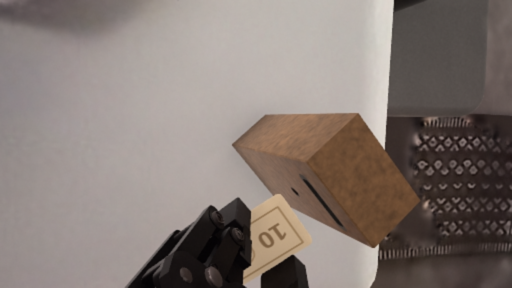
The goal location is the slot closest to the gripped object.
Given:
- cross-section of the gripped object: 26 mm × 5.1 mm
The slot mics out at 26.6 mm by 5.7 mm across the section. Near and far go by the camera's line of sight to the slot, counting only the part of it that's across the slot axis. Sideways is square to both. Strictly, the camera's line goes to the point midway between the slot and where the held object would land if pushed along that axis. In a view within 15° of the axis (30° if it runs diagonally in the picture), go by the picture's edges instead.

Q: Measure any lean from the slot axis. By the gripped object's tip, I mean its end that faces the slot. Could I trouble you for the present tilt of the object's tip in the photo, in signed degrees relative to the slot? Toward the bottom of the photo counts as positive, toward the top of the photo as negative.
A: +12.0°
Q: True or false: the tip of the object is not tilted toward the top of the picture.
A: True
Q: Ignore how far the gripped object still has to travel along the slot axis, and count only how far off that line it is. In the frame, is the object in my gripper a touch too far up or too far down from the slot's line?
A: up
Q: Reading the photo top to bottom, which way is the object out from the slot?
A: Toward the top
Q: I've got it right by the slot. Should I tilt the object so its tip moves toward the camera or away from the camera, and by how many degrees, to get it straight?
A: Tip away from the camera, 16.2°
